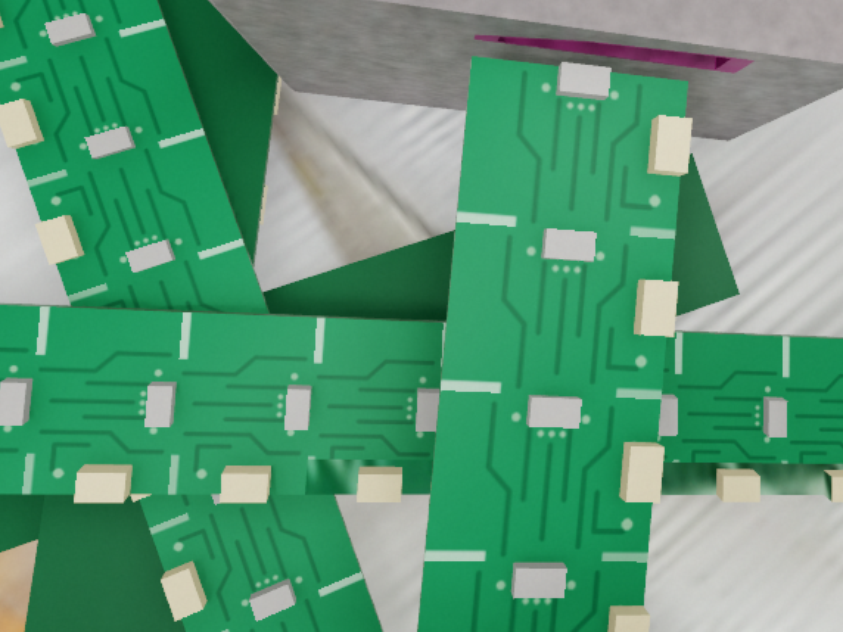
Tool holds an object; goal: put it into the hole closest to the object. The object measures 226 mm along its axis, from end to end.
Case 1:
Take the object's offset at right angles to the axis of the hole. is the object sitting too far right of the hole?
no

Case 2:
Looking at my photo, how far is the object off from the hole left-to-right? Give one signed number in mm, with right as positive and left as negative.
-4.1 mm

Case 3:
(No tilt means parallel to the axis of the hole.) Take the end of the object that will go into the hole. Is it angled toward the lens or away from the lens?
Toward the lens

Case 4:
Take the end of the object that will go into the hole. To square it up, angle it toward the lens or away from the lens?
Away from the lens

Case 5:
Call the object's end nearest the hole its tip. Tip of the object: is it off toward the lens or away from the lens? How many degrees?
Toward the lens, 4°
